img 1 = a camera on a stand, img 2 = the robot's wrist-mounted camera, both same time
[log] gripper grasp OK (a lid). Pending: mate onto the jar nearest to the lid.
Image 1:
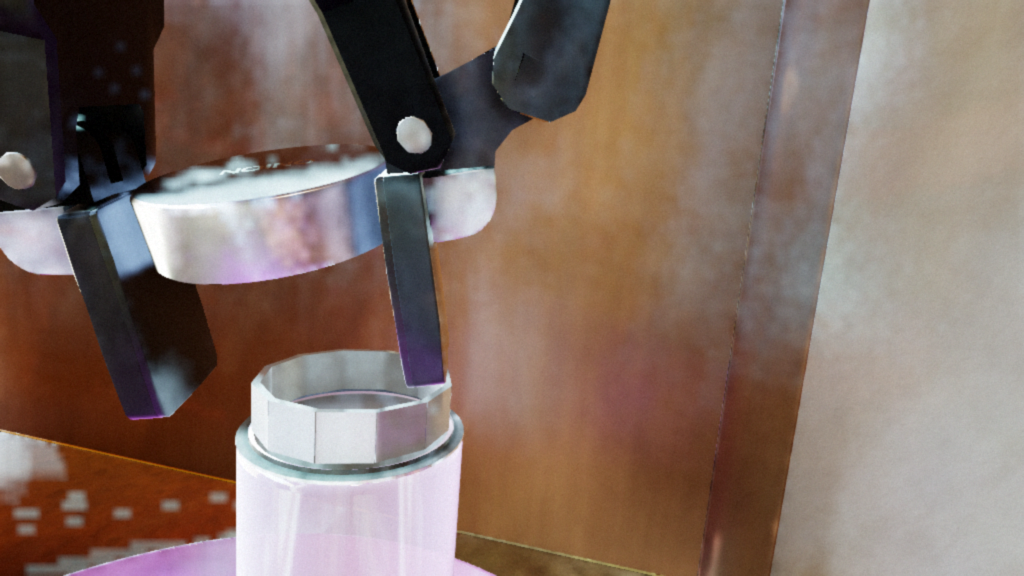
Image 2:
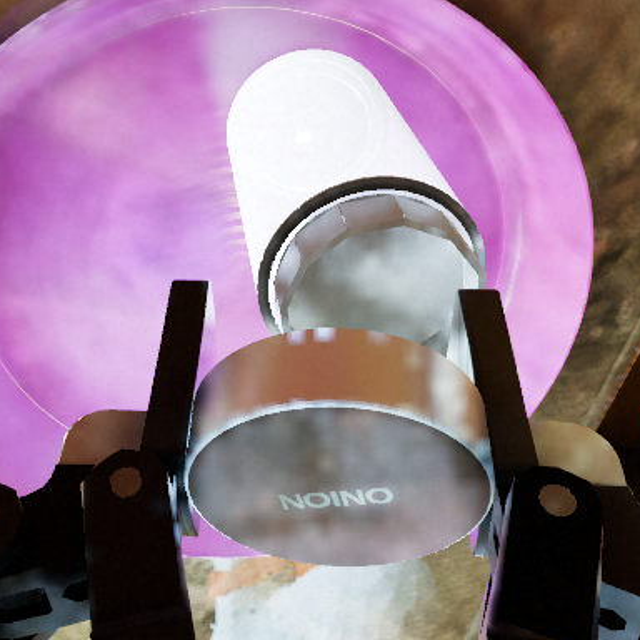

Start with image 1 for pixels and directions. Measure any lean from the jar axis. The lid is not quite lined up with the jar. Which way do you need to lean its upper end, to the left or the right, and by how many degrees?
To the right, 13°
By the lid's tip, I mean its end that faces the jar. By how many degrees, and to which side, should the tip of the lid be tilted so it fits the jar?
13° to the left
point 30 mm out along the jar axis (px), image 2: (430, 425)
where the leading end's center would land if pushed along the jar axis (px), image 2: (308, 322)
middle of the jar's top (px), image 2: (383, 313)
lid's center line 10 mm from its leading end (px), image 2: (336, 480)
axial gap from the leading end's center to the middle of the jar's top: 26.7 mm
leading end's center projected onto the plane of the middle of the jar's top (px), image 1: (285, 372)
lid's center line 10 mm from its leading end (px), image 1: (273, 182)
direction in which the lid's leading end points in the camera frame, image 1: [0.08, 0.90, 0.42]
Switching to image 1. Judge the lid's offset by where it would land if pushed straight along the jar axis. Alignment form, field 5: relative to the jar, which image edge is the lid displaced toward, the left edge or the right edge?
Left edge
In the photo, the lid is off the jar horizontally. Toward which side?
The left side
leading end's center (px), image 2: (336, 421)
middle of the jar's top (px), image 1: (356, 375)
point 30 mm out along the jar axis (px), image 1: (361, 222)
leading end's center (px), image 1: (287, 235)
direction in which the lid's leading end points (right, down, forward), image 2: [0.09, -0.69, 0.72]
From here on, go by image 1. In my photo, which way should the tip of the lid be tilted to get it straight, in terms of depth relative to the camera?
Toward the camera
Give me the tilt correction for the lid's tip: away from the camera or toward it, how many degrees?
Toward the camera, 12°
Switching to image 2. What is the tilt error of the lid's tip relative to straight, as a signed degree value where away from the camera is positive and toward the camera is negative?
-12°
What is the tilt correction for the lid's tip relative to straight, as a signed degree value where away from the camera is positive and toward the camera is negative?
+12°
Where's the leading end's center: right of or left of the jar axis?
left
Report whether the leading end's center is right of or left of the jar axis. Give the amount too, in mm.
13.0 mm left
